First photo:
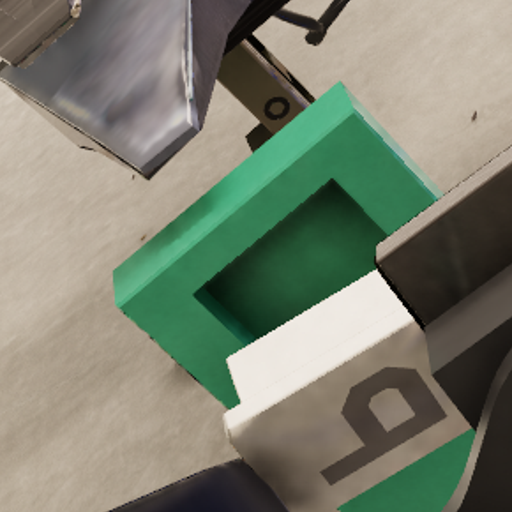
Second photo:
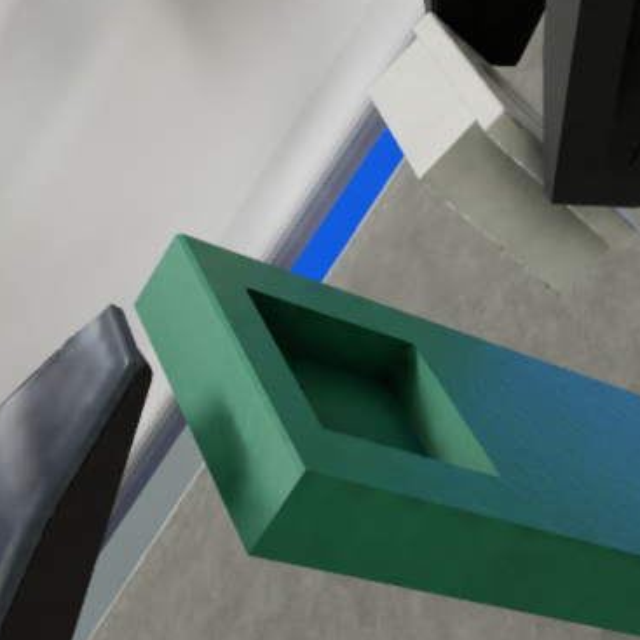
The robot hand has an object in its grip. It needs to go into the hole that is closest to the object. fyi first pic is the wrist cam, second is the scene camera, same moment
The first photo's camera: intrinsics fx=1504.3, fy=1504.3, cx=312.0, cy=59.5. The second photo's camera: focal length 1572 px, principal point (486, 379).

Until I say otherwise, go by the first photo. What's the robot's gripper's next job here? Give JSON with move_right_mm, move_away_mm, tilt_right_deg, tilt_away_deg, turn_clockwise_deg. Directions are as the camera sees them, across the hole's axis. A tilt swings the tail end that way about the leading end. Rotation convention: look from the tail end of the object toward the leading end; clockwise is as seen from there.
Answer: {"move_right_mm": 0.0, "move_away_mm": 3.6, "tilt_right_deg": -4, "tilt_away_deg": -12, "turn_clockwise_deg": -10}
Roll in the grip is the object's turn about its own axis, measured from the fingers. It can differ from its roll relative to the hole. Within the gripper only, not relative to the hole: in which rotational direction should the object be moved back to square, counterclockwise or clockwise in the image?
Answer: Counterclockwise
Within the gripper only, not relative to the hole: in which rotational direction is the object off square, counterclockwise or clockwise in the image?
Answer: Clockwise
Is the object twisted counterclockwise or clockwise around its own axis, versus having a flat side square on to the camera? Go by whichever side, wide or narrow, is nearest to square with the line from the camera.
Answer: Counterclockwise
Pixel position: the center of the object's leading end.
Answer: (341, 362)
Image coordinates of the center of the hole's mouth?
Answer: (317, 292)
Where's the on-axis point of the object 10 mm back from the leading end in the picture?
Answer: (365, 416)
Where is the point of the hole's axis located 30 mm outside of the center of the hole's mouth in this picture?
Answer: (357, 409)
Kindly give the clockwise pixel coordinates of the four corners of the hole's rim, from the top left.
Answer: (191, 294), (332, 177), (440, 290), (303, 401)
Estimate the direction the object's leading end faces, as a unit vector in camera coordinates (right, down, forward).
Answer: [-0.27, -0.49, 0.82]
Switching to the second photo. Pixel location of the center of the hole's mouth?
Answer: (372, 381)
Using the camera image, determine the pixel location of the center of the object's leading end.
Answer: (461, 192)
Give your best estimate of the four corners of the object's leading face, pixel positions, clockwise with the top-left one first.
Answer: (365, 91), (498, 203), (561, 298), (417, 179)
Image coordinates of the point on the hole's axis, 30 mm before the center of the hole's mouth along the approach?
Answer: (518, 165)
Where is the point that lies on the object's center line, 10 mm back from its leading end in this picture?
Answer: (527, 125)
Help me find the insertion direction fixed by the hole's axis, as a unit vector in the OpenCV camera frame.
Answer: [-0.55, 0.77, 0.33]
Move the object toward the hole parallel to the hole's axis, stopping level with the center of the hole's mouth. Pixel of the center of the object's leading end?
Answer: (344, 367)
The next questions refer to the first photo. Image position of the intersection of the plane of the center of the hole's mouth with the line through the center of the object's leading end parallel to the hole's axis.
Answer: (310, 272)
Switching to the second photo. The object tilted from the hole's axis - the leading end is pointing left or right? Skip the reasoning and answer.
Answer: Left
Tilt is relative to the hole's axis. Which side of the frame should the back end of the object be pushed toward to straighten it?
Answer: Left
